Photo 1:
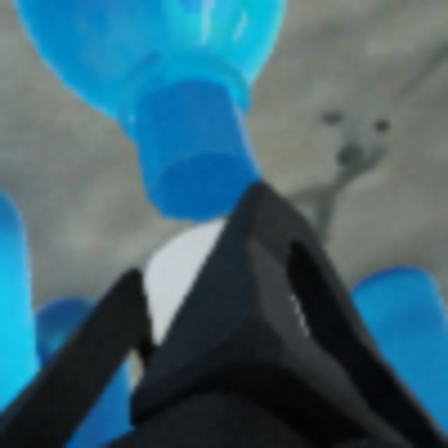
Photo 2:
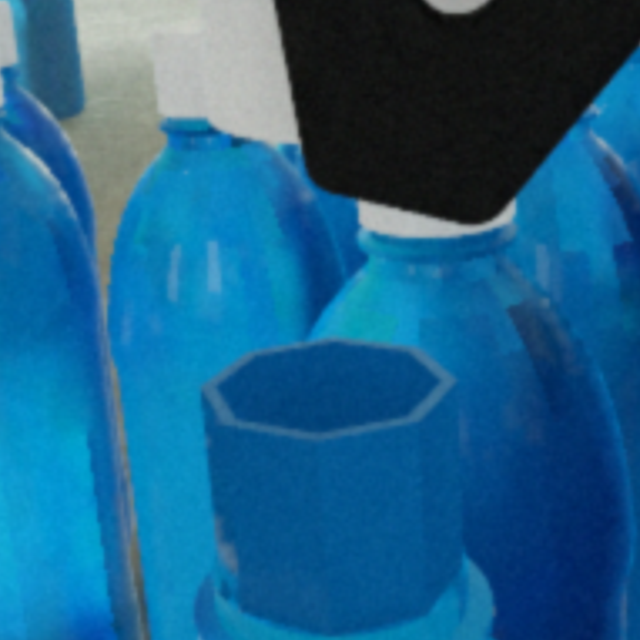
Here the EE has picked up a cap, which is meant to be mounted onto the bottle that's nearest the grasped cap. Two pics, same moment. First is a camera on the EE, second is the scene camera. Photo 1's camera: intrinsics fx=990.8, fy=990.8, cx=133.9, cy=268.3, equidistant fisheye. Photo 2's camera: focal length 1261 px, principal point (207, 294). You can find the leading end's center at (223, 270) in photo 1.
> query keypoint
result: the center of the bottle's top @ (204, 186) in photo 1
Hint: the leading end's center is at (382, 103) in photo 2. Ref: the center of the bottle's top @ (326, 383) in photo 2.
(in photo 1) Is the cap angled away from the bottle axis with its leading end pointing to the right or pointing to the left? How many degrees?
0°

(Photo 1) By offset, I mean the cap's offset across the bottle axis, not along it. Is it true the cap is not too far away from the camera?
Yes

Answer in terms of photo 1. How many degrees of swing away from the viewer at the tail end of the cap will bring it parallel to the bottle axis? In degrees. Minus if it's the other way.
1
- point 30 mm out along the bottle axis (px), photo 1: (231, 299)
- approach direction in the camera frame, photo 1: [-0.14, -0.80, 0.58]
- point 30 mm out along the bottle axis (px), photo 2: (306, 83)
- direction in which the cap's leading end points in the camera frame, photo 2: [0.08, 0.94, 0.33]
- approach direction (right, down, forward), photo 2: [0.09, 0.94, 0.33]
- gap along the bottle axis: 29 mm
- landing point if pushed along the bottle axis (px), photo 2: (396, 401)
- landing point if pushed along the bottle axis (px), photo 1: (196, 161)
